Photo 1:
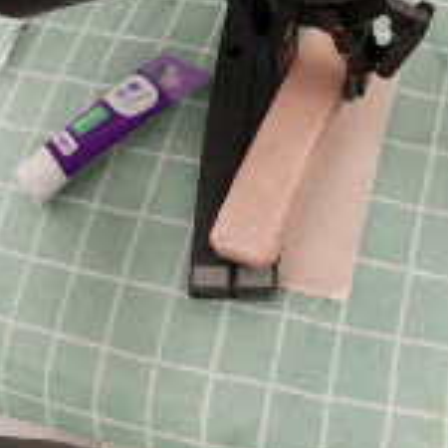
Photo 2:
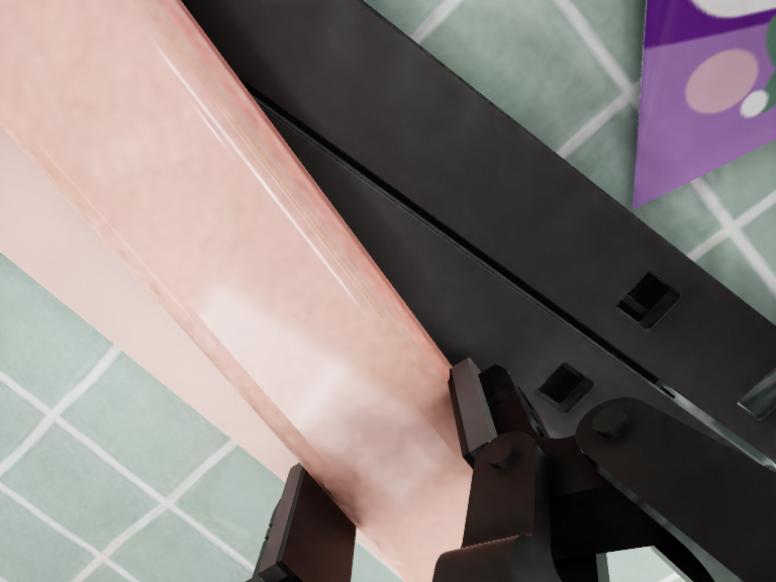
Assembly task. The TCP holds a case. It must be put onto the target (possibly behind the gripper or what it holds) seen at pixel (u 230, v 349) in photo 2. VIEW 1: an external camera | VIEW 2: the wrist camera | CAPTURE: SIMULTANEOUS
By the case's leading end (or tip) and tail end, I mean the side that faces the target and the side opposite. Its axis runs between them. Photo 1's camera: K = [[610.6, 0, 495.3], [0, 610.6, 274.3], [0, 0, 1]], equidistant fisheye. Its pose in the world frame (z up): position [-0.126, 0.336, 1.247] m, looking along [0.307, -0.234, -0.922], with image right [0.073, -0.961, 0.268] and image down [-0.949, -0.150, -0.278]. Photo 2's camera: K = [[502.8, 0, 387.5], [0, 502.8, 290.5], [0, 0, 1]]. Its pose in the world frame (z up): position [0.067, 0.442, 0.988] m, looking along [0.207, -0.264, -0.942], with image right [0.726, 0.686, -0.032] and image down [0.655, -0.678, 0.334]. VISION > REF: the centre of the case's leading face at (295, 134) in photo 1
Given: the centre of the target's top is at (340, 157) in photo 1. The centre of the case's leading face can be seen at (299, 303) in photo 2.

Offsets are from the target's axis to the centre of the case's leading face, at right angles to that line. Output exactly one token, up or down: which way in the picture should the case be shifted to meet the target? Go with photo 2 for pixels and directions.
down

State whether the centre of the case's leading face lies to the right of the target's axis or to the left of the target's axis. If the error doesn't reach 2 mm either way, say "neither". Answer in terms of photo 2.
Right

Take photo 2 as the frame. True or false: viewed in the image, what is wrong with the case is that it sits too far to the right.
True

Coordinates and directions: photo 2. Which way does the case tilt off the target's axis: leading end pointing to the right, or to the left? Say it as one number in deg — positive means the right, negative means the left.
-0.4

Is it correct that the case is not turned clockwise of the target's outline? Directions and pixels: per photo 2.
No

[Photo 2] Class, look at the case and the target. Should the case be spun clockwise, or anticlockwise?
anticlockwise

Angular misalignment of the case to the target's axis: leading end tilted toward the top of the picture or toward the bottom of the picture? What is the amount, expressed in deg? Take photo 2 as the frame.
Down, 1.6 deg

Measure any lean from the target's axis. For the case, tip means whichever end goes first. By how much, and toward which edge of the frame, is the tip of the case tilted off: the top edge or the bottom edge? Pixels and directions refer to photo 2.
1.6° toward the bottom edge
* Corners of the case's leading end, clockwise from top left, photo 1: (321, 22), (375, 39), (270, 273), (207, 250)
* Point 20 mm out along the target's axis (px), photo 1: (341, 144)
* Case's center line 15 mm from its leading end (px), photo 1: (294, 123)
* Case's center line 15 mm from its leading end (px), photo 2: (286, 324)
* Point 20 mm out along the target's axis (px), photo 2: (206, 382)
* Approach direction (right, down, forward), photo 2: [0.03, -0.33, 0.94]
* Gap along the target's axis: 17 mm
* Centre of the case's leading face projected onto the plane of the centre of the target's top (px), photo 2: (310, 281)
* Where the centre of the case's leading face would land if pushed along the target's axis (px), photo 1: (296, 146)

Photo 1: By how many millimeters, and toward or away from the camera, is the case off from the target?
10 mm away from the camera.

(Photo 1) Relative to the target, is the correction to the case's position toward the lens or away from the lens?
Toward the lens
